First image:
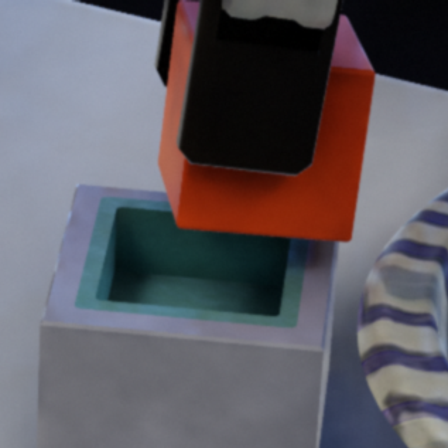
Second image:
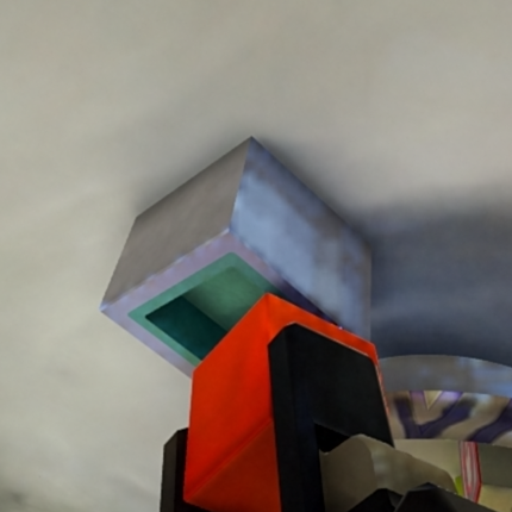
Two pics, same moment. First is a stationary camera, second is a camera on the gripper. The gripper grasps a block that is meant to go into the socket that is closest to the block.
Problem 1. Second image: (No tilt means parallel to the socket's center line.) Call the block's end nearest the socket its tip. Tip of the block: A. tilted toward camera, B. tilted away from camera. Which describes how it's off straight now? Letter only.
B
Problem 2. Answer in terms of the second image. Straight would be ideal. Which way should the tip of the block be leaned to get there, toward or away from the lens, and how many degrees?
Toward the lens, 5°
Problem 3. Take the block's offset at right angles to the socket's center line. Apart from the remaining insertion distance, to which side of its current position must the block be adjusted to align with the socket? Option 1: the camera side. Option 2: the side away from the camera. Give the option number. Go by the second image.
2
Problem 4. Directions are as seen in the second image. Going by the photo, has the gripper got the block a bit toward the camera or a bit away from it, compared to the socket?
A bit toward the camera, 2 mm.
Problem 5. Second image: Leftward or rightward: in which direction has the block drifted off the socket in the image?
Rightward
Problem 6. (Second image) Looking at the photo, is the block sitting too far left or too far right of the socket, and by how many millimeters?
Too far right, 12 mm
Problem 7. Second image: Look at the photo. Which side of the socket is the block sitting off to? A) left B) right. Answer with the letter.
B
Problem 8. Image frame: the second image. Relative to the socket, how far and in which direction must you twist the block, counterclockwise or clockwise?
Twist it 12° clockwise.
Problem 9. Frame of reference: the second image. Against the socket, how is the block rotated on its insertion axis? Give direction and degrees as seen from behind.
Anticlockwise 12°
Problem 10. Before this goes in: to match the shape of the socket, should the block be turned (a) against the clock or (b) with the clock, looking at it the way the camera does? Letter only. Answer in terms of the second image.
b
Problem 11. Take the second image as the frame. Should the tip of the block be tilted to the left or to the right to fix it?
The tip should be tilted to the right.
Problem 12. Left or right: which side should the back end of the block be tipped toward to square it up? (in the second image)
Left
